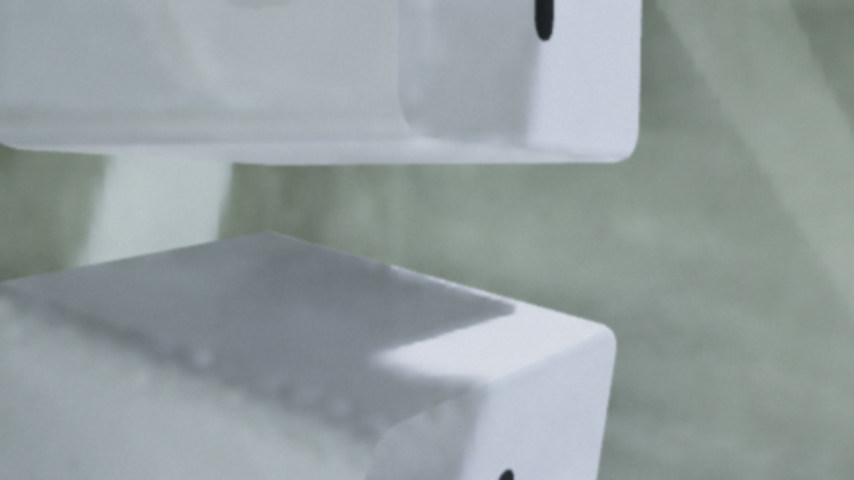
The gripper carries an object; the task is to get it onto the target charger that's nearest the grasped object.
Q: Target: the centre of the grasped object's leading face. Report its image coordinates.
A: x=328, y=156
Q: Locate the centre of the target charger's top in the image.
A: x=313, y=303
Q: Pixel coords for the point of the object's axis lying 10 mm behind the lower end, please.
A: x=329, y=39
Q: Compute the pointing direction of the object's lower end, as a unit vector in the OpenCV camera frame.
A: [-0.01, 1.00, 0.06]
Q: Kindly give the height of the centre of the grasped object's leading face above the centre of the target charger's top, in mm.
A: 13
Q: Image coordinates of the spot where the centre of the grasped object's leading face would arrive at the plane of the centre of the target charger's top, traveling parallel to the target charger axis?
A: x=316, y=300
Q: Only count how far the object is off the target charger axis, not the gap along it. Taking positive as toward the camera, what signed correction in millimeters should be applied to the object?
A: +1 mm
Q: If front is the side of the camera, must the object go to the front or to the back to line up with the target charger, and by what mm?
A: To the front, 1 mm.
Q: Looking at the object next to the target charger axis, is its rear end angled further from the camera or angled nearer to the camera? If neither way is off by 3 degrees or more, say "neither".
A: further
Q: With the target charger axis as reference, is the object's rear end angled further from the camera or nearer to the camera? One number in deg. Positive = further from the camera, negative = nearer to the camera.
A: 12
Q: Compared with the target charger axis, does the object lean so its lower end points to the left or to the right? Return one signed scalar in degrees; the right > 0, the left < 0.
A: 5
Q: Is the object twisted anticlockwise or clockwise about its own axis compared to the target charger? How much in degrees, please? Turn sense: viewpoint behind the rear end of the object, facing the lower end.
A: 0 degrees
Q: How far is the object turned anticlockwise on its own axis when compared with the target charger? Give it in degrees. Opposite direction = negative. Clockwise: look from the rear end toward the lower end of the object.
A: 0
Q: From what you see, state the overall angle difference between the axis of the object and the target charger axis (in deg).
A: 13
